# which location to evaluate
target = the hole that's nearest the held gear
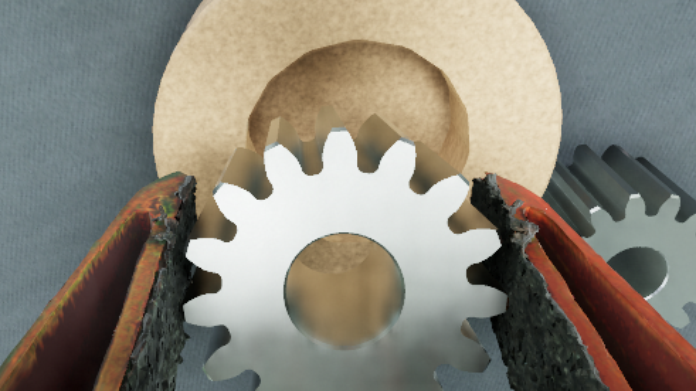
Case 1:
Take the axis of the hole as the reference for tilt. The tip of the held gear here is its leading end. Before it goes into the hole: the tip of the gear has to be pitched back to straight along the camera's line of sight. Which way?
Toward the lens
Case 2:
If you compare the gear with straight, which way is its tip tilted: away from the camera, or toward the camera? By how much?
Away from the camera, 16 degrees
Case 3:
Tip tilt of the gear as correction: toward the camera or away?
As correction, the tip should be tilted 16° toward the camera.
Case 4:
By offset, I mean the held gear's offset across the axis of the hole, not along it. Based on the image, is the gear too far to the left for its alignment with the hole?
Yes
